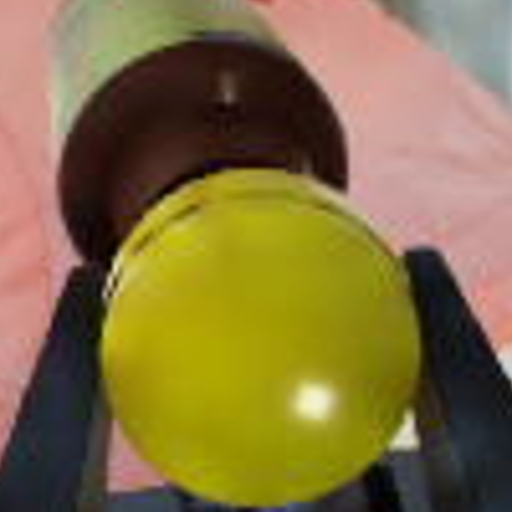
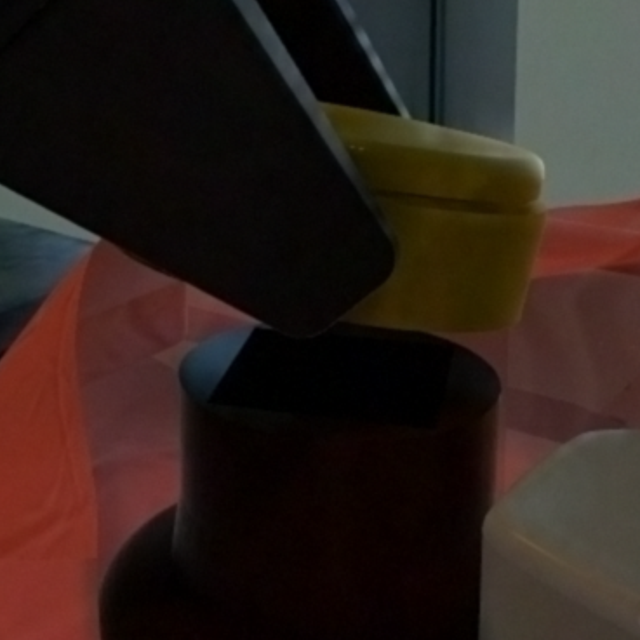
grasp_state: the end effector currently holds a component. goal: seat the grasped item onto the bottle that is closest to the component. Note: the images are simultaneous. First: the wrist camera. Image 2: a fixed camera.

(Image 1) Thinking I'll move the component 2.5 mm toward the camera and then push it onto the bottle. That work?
No. Swing the component's tail end 5.5 degrees right and 10.4 degrees away from the camera, pivoting on its leading end. Then make that move, and slide it straight on.
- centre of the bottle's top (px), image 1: (236, 257)
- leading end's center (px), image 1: (255, 312)
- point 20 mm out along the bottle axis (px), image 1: (267, 336)
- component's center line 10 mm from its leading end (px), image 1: (259, 345)
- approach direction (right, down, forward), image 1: [-0.16, -0.29, 0.94]
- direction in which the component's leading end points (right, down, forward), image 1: [-0.01, -0.16, 0.99]
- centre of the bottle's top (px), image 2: (336, 372)
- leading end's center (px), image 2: (310, 269)
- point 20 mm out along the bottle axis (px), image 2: (338, 175)
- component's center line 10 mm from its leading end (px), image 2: (329, 169)
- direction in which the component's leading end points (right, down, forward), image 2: [-0.16, 0.98, 0.13]
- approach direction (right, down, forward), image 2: [0.03, 0.98, 0.21]
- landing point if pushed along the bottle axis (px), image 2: (310, 370)
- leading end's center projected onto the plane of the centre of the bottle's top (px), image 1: (239, 273)

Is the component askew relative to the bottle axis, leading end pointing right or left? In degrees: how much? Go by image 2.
9.8 degrees left
